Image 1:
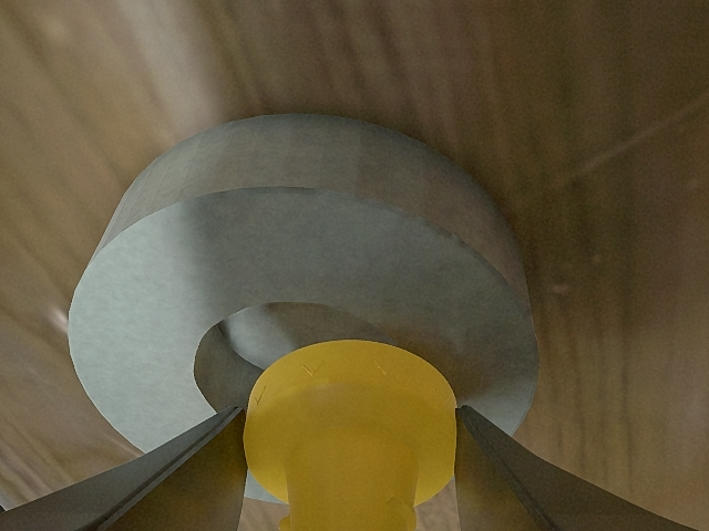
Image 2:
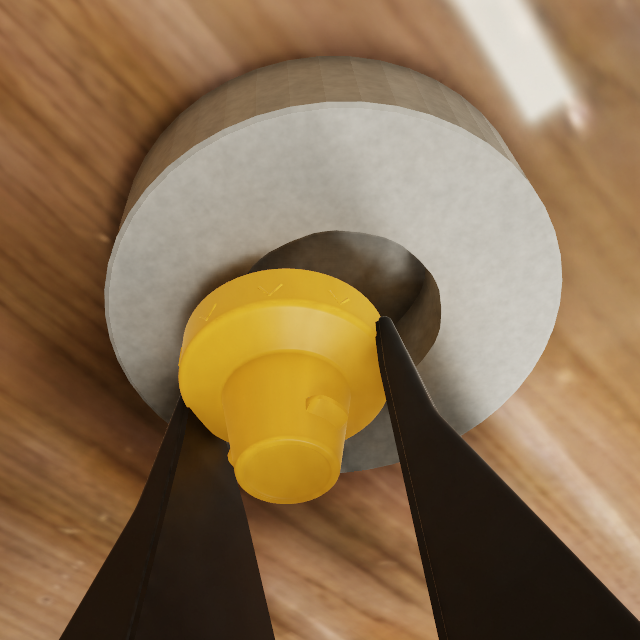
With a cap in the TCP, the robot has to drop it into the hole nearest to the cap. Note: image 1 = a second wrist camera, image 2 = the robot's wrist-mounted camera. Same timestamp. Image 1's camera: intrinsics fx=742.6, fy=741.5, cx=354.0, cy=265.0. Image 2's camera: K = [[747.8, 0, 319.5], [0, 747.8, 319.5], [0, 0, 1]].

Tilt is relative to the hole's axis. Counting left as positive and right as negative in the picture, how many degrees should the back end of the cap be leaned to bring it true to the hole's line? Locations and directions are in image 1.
2°
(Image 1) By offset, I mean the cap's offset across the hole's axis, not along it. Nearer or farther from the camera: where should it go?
nearer
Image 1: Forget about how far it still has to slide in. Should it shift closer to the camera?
Yes
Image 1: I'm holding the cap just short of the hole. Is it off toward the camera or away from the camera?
It's off away from the camera.
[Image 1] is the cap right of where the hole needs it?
yes
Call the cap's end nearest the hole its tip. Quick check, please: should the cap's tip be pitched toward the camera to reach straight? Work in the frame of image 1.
Yes
